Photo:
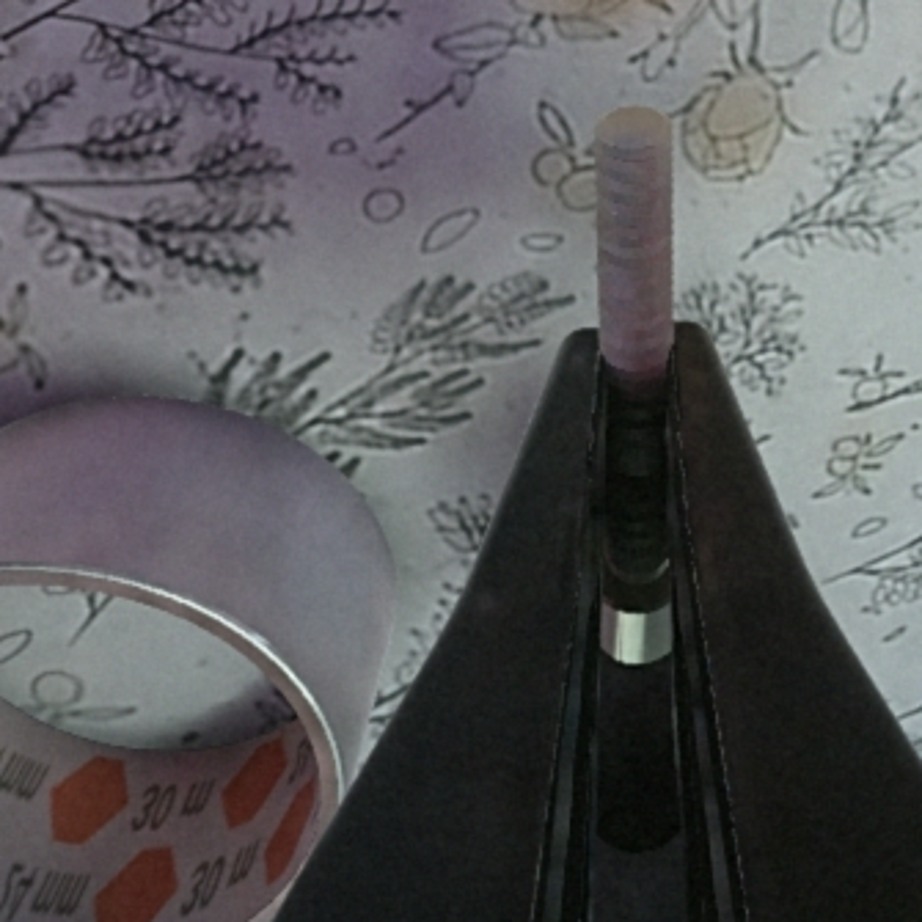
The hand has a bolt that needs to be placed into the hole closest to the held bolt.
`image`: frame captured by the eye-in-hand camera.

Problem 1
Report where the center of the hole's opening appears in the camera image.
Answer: [639, 751]
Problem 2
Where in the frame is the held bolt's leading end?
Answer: [639, 599]
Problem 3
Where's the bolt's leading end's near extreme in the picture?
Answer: [642, 668]
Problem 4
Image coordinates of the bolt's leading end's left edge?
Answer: [584, 605]
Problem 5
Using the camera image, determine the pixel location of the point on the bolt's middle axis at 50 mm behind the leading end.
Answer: [635, 231]
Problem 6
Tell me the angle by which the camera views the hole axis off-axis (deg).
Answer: 29°
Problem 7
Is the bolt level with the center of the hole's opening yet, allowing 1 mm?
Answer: No
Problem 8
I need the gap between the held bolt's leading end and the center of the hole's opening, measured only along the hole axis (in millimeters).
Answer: 15 mm
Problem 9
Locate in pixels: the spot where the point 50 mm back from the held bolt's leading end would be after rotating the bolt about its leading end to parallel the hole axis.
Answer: [622, 233]
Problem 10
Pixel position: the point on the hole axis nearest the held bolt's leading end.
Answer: [634, 656]
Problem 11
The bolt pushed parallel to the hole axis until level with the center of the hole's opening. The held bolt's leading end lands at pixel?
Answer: [643, 691]
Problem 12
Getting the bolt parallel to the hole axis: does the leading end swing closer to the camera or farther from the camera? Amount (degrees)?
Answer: 0°
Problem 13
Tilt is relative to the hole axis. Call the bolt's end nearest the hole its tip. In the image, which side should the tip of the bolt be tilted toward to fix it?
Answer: Right
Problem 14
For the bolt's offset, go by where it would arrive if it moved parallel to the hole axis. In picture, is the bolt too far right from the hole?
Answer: Yes
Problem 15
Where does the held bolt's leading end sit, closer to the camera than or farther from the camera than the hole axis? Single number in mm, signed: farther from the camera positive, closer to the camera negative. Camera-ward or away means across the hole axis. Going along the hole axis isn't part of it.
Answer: 5
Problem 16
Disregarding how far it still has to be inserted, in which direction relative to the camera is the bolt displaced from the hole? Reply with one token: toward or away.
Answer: away
